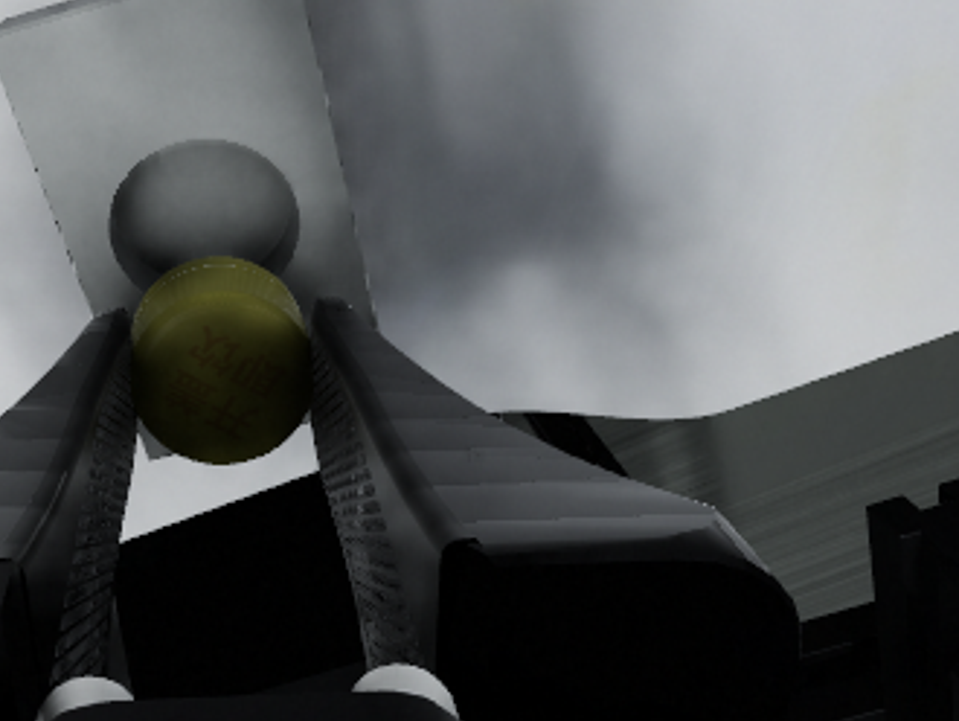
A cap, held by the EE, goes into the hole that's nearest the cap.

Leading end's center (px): (217, 337)
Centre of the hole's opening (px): (204, 228)
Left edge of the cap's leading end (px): (132, 344)
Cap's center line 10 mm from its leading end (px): (220, 364)
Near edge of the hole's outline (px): (196, 139)
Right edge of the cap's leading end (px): (303, 329)
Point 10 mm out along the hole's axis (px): (206, 256)
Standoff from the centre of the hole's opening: 5.2 mm
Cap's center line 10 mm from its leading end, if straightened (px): (220, 373)
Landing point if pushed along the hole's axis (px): (216, 320)
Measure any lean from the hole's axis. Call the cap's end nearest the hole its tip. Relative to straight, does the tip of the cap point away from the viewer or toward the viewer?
away
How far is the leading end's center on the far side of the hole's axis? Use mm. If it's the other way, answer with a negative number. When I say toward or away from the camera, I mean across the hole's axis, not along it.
19.5
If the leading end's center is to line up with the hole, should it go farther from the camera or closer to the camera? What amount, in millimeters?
19.5 mm closer
